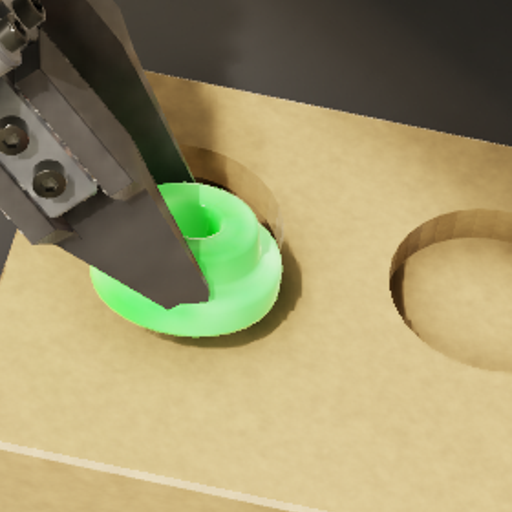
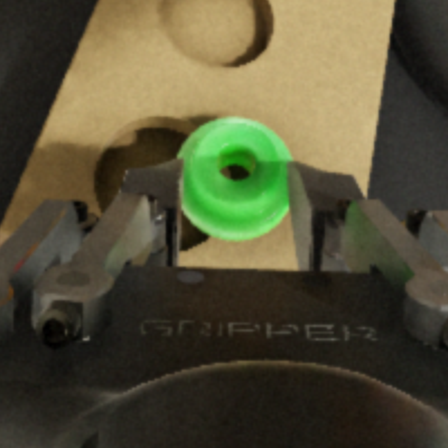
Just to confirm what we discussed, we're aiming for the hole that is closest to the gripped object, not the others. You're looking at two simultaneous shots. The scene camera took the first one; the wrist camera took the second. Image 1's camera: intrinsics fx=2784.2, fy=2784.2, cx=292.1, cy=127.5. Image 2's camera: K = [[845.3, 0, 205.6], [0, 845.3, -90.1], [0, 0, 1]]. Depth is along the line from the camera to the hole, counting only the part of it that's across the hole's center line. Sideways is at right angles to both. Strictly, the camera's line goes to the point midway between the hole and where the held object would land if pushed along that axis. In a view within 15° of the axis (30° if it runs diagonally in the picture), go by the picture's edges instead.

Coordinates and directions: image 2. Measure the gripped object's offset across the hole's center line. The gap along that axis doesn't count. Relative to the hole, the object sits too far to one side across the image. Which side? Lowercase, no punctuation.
right
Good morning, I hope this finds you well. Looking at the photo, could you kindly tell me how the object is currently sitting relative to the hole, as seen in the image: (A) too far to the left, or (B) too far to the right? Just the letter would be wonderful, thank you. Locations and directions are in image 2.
B
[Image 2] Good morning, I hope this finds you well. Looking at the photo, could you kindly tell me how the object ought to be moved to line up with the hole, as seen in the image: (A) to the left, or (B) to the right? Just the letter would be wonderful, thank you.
A
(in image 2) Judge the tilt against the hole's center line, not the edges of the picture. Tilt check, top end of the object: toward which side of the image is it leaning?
Left
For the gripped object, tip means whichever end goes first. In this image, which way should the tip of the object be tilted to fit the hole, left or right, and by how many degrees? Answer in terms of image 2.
Left, 12 degrees
